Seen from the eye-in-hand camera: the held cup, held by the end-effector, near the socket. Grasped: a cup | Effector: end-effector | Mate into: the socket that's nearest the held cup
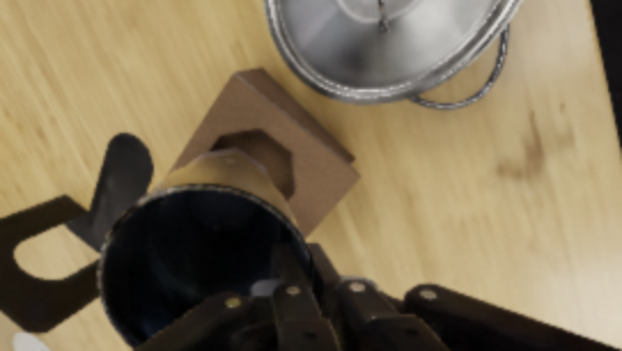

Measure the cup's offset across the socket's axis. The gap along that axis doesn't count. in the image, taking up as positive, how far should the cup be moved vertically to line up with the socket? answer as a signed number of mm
+6.3 mm
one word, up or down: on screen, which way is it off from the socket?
down
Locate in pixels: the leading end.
(226, 191)
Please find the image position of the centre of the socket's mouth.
(246, 180)
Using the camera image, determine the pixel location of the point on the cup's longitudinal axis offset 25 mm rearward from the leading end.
(223, 203)
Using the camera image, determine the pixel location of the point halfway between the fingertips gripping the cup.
(293, 264)
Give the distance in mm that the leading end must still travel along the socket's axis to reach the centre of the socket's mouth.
Can't tell exactly from nearly end-on: roughly 0 to 17 mm. A side view would help.
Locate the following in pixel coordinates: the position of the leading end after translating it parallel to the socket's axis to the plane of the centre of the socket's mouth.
(226, 190)
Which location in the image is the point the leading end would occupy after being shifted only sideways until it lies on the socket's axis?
(246, 182)
